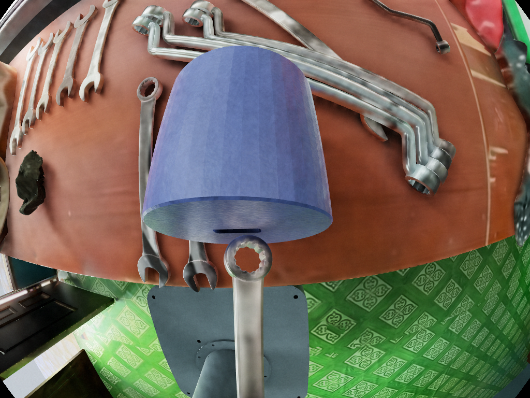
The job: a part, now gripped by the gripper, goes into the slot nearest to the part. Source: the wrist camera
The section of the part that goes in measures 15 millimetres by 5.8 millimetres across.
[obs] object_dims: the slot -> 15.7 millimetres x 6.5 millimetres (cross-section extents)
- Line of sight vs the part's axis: 72 degrees
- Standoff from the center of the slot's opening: 2 mm
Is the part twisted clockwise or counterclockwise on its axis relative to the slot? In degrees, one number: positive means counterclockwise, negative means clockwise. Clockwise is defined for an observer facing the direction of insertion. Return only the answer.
-19
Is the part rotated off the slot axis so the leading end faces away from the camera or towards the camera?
Away
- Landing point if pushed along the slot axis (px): (247, 231)
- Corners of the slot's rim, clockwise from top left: (211, 229), (260, 228), (262, 232), (216, 233)
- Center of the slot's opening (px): (237, 231)
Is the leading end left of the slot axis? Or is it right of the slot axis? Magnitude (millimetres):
Right, 3 mm
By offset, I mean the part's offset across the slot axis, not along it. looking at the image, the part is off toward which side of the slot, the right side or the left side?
the right side
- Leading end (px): (247, 236)
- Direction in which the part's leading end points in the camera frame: [-0.03, -0.89, 0.46]
